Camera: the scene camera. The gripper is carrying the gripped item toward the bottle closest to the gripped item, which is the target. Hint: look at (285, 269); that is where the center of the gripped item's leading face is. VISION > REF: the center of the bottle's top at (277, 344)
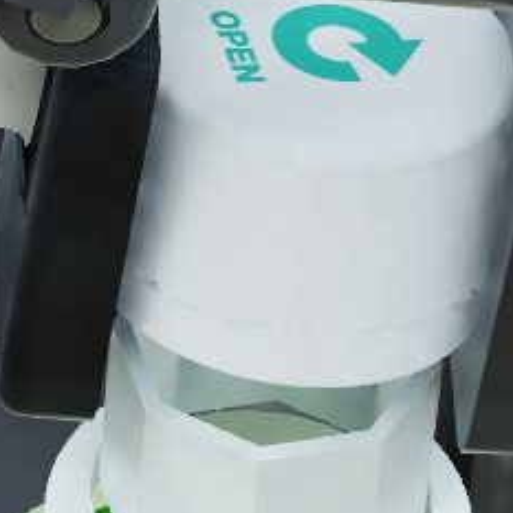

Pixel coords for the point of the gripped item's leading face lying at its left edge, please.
(85, 241)
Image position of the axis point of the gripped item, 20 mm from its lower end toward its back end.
(322, 48)
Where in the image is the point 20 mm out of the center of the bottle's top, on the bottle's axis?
(296, 148)
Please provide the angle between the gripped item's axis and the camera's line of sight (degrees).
54°
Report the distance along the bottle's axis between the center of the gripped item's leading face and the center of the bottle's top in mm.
7.5 mm
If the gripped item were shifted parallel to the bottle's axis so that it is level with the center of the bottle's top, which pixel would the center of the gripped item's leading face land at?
(278, 342)
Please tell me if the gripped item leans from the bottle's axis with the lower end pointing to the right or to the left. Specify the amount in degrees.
left, 3°
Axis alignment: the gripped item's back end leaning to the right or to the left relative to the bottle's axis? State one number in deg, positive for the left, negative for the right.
-3
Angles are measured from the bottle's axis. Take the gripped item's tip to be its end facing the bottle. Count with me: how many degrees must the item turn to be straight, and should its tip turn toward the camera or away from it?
8 degrees, away from the camera.
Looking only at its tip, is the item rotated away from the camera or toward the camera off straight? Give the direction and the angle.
Toward the camera, 8°
